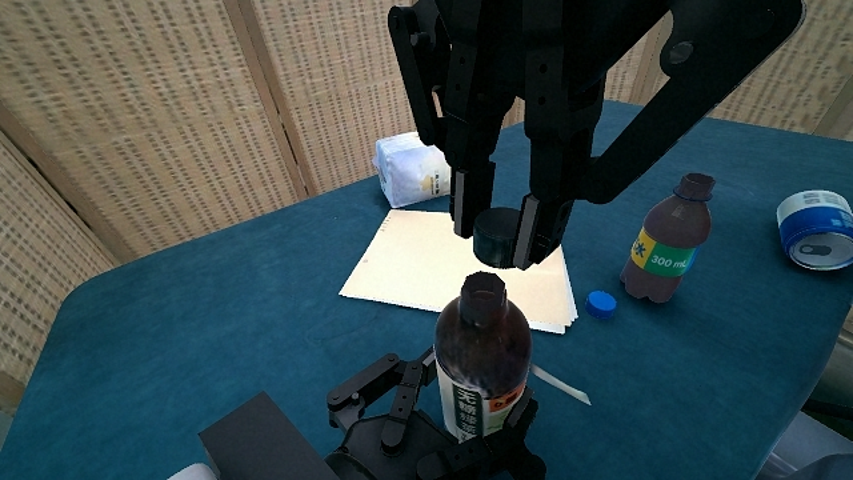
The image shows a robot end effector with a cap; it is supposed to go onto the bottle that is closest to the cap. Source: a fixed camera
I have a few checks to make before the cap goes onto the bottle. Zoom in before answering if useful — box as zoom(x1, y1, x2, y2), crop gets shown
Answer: zoom(420, 180, 560, 320)
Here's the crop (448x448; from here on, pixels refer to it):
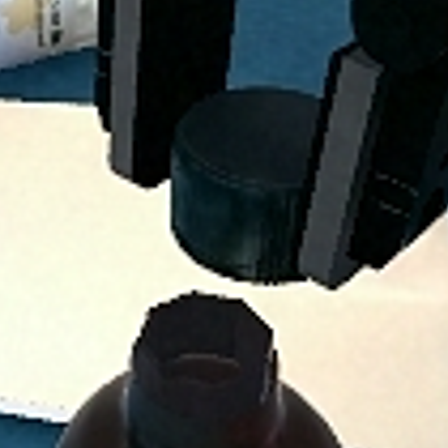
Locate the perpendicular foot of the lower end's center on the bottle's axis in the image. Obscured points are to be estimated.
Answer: (209, 241)
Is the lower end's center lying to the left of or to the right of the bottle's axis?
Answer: right
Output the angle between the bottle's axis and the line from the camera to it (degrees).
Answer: 44
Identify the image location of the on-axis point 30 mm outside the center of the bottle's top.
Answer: (211, 207)
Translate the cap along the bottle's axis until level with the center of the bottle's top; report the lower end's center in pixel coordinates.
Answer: (251, 321)
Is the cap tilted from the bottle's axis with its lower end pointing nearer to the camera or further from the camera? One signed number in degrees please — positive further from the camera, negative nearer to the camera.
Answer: -1
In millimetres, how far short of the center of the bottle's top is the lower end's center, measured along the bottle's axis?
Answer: 22.7 mm
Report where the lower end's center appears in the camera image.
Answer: (259, 225)
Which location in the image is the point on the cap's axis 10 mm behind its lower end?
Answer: (264, 177)
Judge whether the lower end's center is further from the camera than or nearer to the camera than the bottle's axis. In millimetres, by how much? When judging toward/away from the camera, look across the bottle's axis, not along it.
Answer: 5.1 mm further
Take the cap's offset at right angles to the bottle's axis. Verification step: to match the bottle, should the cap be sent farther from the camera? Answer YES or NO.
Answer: NO
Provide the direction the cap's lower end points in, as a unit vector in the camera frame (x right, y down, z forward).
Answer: [0.06, 0.79, 0.61]
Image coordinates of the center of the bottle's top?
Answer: (205, 337)
